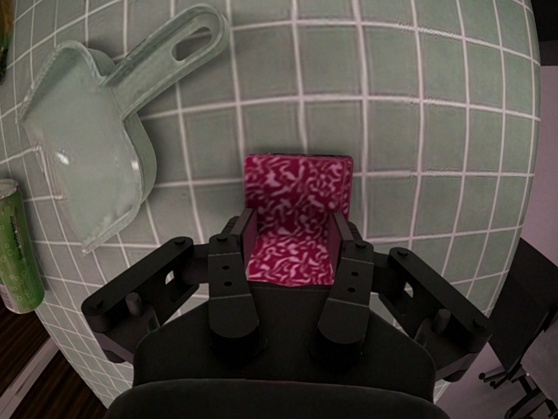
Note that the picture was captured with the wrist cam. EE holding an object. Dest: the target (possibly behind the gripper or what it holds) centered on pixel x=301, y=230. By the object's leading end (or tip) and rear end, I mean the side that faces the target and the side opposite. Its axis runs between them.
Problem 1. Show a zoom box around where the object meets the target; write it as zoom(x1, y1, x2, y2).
zoom(200, 100, 450, 350)
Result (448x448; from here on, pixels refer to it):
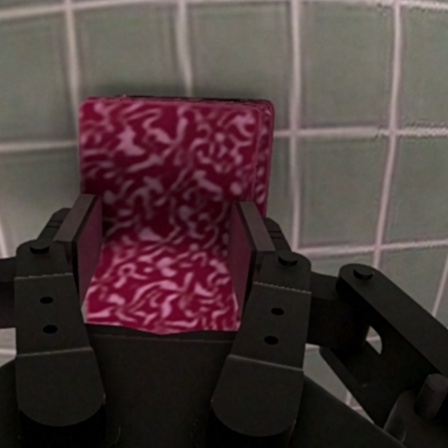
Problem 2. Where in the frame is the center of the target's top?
(182, 234)
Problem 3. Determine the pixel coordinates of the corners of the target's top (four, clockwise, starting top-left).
(96, 105), (275, 110), (249, 335), (104, 332)
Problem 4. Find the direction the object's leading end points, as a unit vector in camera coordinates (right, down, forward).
[0.06, -0.39, 0.92]
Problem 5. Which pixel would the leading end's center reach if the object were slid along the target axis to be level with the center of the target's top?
(166, 225)
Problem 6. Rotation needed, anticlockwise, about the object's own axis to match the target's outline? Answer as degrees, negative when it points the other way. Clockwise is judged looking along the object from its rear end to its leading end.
1
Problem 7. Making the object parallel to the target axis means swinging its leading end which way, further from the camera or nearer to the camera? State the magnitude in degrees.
further, 1 degree
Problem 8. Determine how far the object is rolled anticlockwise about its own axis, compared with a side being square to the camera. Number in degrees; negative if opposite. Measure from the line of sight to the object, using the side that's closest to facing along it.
-1
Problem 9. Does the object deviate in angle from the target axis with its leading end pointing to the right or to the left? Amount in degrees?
right, 1 degree
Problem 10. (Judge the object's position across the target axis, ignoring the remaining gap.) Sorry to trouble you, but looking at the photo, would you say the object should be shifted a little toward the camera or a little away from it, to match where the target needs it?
away
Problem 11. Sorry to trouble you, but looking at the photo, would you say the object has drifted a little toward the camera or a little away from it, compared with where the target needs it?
toward
